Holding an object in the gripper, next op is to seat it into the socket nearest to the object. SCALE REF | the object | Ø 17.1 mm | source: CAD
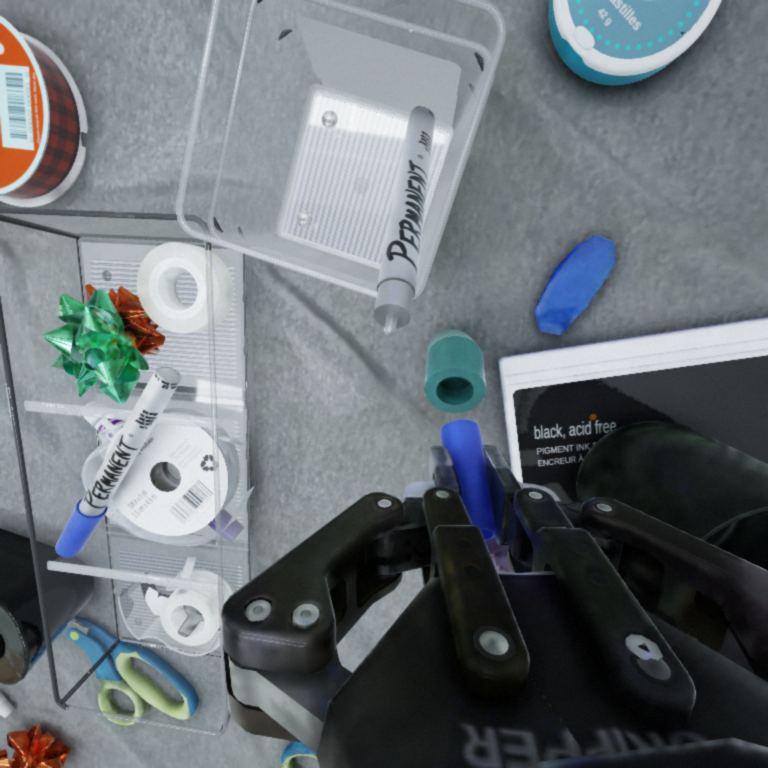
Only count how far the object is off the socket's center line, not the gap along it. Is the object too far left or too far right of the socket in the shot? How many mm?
Right, 2.2 mm

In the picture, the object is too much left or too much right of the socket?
Too much right

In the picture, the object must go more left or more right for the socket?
More left

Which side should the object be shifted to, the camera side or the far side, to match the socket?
The far side, 1.9 mm.

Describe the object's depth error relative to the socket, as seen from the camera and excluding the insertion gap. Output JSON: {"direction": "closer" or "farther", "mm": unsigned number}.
{"direction": "closer", "mm": 1.9}

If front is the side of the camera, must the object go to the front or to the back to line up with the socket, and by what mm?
To the back, 1.9 mm.

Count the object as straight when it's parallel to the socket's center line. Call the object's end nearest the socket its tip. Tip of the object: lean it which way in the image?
Right

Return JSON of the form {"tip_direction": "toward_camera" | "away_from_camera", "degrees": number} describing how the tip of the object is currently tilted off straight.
{"tip_direction": "toward_camera", "degrees": 11}

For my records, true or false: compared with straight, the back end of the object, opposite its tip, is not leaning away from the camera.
False
